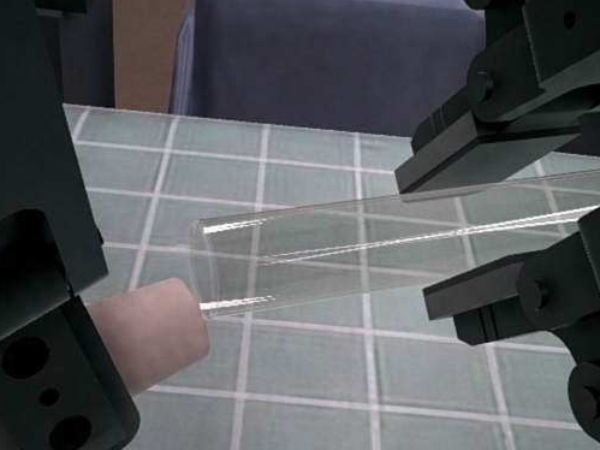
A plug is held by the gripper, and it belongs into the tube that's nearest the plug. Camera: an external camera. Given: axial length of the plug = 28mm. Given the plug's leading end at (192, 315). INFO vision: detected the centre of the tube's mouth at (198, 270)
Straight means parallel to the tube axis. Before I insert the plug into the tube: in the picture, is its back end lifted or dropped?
Dropped
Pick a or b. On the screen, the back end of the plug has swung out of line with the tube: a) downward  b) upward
a
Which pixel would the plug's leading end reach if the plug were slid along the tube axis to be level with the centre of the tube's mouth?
(212, 312)
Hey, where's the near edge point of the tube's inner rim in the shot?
(209, 267)
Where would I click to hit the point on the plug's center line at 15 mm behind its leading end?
(115, 349)
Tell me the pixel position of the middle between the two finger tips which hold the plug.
(39, 388)
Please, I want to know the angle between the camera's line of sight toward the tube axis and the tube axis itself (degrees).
77°
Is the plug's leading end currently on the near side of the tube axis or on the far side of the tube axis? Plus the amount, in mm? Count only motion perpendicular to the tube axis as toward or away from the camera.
Near side, 6 mm
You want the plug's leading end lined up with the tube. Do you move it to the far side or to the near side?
Far side
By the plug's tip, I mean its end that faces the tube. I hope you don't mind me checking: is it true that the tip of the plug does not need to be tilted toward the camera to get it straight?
No
